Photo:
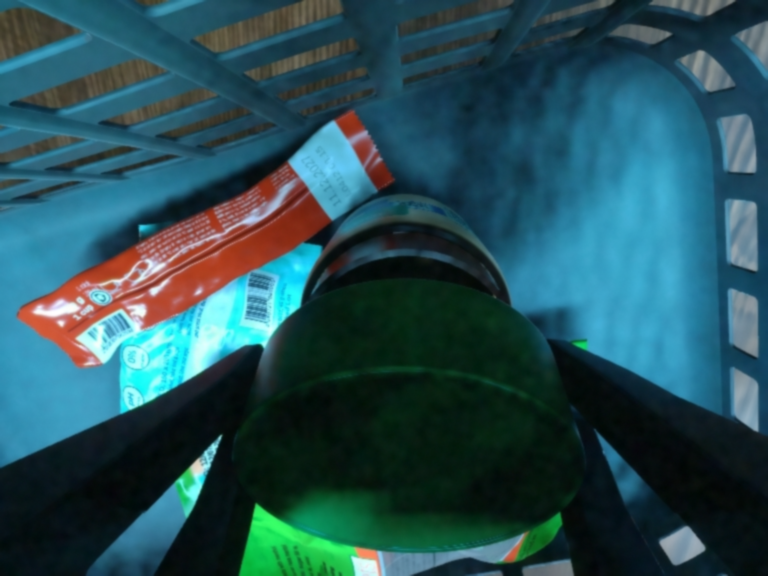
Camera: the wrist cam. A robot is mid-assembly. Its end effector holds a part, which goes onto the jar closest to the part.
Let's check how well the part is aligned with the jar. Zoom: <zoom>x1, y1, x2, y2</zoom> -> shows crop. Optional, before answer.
<zoom>190, 126, 640, 576</zoom>
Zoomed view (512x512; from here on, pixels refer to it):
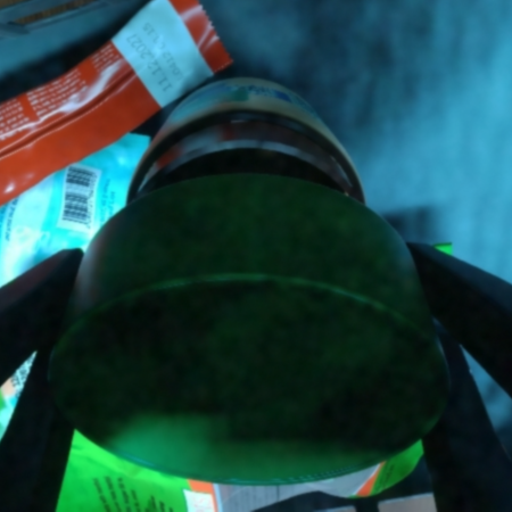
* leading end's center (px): (245,304)
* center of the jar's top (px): (246,266)
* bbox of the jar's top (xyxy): [117, 139, 378, 373]
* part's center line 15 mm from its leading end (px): (245,374)
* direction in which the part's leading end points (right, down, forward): [0.04, -0.62, 0.78]
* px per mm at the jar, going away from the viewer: 3.9
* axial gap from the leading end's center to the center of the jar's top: 15 mm
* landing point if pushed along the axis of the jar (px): (244,269)
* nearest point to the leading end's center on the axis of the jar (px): (246,302)

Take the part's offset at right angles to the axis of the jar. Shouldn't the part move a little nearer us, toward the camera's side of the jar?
Yes

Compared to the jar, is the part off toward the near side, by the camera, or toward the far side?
Toward the far side, 1 mm.

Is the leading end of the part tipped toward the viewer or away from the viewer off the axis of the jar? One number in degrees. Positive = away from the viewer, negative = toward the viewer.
-19

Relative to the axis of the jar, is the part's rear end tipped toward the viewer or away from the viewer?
away

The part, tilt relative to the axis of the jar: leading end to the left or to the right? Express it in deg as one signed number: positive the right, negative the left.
1

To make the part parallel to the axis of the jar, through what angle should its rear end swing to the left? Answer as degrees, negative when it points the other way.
-1
